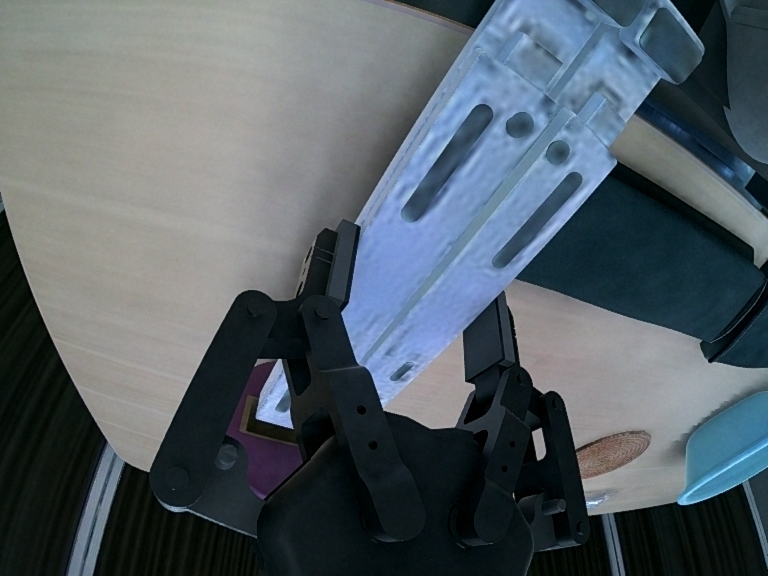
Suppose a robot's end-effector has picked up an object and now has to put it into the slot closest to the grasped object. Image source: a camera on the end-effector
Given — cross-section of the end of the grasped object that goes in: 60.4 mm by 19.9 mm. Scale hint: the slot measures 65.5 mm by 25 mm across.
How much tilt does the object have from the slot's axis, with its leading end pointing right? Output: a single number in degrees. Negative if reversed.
-5.0

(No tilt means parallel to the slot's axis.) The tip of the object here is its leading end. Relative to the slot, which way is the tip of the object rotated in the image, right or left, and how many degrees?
Left, 5.0 degrees

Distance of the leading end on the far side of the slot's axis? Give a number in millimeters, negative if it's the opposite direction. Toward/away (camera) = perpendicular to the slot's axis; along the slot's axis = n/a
2

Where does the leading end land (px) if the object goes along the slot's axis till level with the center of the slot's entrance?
(299, 424)

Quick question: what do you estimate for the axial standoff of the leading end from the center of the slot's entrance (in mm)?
10

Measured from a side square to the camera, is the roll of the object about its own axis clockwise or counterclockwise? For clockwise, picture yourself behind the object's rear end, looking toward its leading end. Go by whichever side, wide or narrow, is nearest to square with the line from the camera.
Counterclockwise

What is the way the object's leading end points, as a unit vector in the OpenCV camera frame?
[-0.47, 0.64, 0.60]

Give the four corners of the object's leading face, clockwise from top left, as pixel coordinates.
(260, 392), (346, 416), (344, 442), (254, 418)

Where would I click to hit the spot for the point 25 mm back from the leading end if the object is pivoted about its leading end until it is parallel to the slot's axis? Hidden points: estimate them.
(312, 400)

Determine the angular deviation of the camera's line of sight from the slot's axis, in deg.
28.0

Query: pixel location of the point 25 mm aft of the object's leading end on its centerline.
(315, 401)

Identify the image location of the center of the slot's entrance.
(297, 426)

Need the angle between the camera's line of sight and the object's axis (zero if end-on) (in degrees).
30.8

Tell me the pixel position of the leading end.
(302, 418)
